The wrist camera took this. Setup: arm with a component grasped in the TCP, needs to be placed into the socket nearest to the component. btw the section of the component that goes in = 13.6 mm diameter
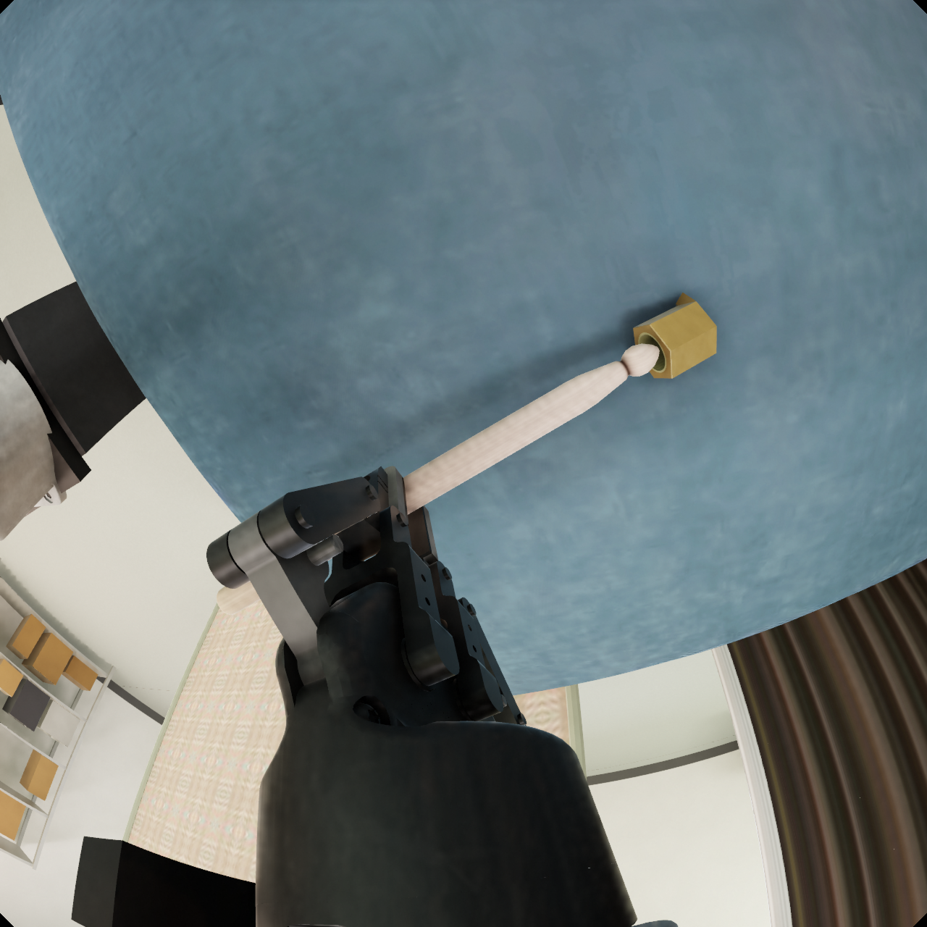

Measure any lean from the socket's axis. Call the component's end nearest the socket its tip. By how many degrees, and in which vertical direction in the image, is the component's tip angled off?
2° up

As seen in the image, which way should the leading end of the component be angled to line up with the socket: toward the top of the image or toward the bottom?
bottom

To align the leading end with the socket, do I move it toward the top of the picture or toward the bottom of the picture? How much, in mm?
0 mm

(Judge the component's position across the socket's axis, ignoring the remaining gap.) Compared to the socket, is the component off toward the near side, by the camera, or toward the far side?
Toward the near side, 7 mm.

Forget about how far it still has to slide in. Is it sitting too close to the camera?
Yes

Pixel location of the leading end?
(658, 348)

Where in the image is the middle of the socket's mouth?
(652, 352)

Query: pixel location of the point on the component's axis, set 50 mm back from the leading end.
(567, 402)

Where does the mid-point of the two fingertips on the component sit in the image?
(391, 506)

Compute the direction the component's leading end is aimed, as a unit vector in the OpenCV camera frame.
[0.86, -0.51, -0.07]

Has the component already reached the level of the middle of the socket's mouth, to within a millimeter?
yes

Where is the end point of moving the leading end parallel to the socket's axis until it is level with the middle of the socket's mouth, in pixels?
(658, 348)

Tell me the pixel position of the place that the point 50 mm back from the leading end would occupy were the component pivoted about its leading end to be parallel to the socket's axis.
(567, 397)

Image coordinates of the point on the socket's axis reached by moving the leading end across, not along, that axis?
(651, 352)
